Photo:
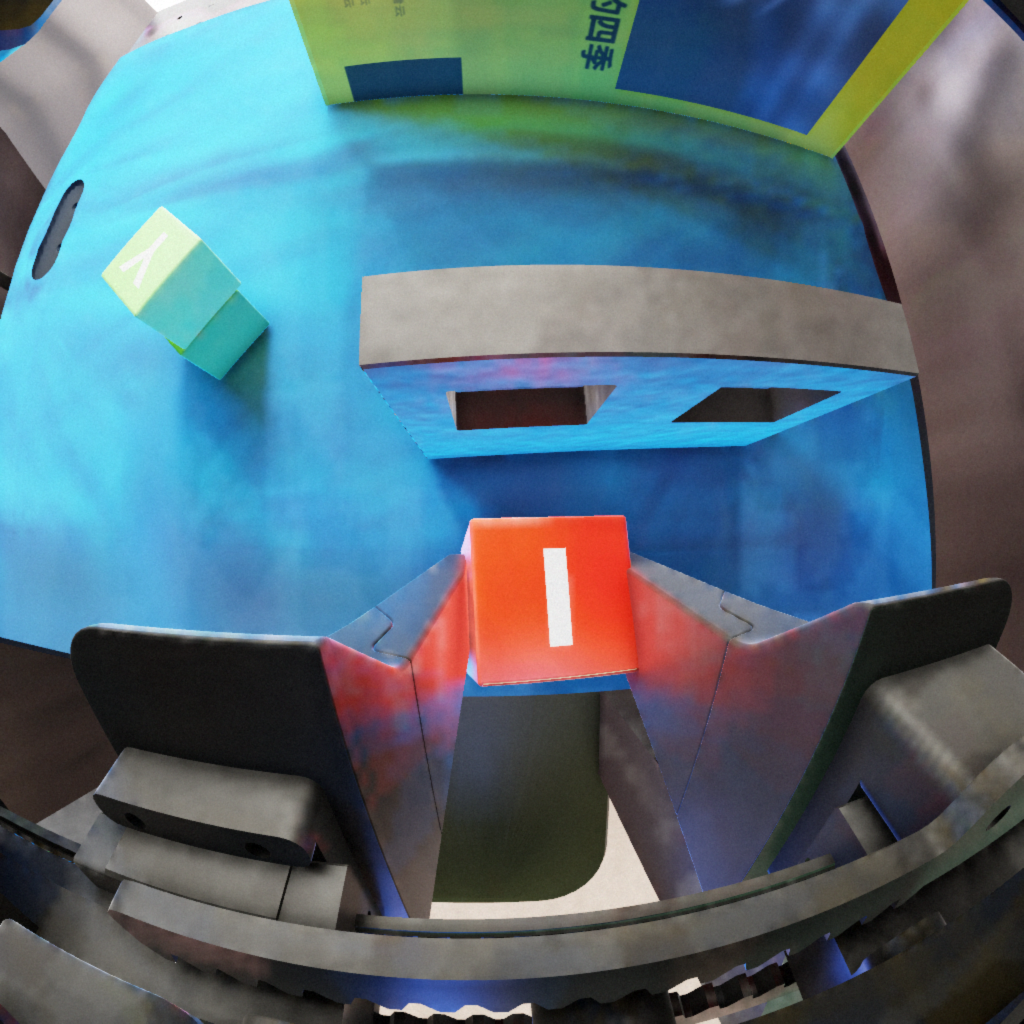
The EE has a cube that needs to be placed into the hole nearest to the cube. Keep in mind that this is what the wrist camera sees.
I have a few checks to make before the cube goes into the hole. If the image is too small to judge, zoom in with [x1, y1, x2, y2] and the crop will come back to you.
[310, 250, 750, 690]
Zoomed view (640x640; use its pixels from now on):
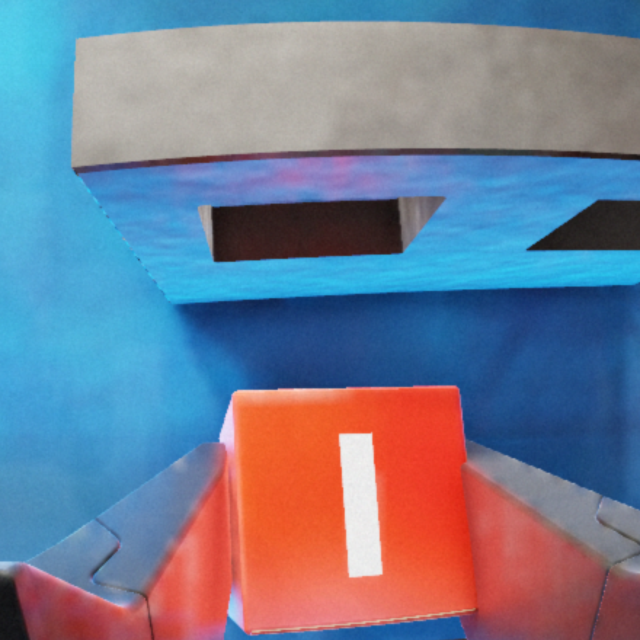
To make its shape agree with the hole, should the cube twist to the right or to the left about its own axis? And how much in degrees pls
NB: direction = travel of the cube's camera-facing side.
7° left
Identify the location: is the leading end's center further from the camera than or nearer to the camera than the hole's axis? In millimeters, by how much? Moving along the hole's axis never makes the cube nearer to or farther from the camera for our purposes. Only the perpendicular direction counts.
6 mm nearer
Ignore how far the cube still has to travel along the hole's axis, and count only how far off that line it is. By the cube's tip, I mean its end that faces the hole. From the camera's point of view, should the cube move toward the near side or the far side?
Toward the far side.
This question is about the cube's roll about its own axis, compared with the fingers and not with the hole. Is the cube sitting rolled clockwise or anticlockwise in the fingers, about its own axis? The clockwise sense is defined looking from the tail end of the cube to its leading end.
Clockwise
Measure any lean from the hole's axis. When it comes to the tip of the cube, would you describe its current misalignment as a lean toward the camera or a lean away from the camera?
Away
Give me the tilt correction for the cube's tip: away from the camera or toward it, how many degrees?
Toward the camera, 11°
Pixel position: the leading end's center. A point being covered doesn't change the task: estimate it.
(327, 411)
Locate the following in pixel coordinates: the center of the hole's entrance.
(315, 232)
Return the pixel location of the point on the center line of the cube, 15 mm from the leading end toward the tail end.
(334, 514)
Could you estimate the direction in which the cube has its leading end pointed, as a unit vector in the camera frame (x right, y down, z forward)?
[-0.06, -0.97, 0.25]
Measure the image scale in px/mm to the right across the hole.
6.4
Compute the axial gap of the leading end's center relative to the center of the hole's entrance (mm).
28
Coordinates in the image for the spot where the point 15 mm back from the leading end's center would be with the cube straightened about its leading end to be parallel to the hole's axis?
(333, 514)
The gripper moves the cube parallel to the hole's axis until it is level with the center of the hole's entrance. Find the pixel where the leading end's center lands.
(314, 222)
